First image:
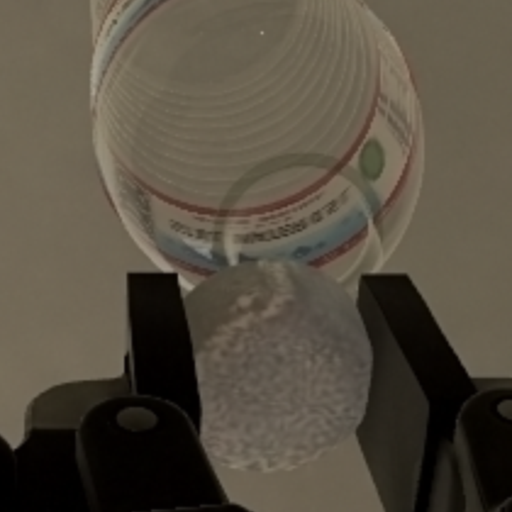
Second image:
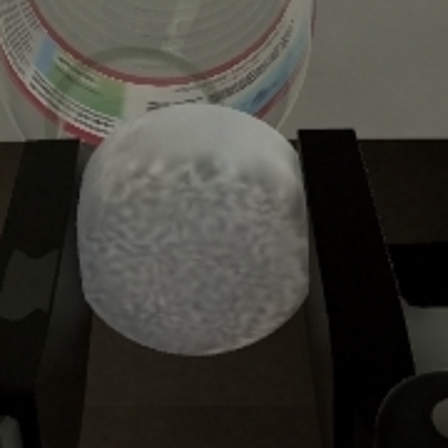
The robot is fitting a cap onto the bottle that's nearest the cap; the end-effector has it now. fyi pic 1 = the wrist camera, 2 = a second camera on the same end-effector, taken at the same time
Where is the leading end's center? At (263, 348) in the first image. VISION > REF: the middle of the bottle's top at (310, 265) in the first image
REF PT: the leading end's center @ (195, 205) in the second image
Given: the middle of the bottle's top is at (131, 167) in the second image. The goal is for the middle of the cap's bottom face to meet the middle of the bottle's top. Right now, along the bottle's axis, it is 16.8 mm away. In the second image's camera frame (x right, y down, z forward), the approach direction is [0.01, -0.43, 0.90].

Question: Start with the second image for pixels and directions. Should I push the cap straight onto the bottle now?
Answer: Not yet. Shift the cap 9 mm left and 6 mm farther from the camera. Then push it straight on.
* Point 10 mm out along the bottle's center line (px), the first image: (322, 296)
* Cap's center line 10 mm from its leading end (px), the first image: (273, 386)
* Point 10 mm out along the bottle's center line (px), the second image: (126, 208)
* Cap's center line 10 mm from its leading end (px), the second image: (194, 255)
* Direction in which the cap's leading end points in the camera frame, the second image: [0.02, -0.42, 0.91]
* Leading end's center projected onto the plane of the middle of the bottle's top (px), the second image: (196, 136)
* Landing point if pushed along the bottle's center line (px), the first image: (248, 292)
